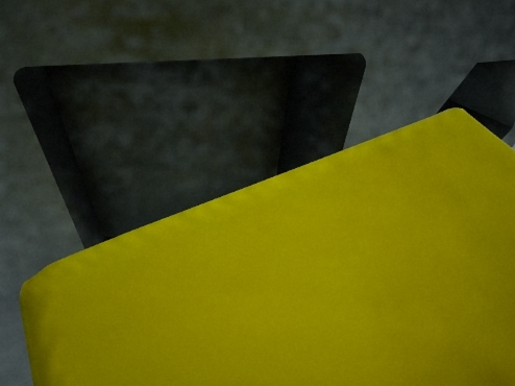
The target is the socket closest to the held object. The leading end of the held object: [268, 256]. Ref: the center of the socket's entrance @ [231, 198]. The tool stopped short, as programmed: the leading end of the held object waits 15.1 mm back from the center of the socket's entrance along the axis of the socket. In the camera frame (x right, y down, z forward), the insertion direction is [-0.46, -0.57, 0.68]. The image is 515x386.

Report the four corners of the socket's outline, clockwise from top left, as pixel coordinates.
[7, 67], [370, 51], [315, 247], [114, 320]
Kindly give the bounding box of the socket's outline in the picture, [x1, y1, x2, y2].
[7, 51, 370, 320]
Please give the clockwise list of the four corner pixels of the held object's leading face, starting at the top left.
[4, 263], [458, 98], [323, 255], [127, 373]
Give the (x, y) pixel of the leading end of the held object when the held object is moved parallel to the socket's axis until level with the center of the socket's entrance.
[232, 198]
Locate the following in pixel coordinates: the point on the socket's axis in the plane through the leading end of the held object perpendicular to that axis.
[267, 255]
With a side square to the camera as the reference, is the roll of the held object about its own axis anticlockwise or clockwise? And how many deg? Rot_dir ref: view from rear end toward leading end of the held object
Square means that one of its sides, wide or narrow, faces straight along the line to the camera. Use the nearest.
Clockwise, 24°
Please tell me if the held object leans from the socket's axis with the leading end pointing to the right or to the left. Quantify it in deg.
Left, 1°
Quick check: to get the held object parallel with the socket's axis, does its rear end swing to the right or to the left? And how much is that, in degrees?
Left, 1°
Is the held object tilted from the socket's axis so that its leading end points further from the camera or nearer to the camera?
Nearer
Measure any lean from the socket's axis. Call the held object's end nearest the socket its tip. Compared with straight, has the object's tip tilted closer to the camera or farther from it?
Closer to the camera.
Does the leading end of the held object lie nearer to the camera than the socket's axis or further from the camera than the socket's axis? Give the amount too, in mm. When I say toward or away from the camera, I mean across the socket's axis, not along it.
Further, 0.3 mm
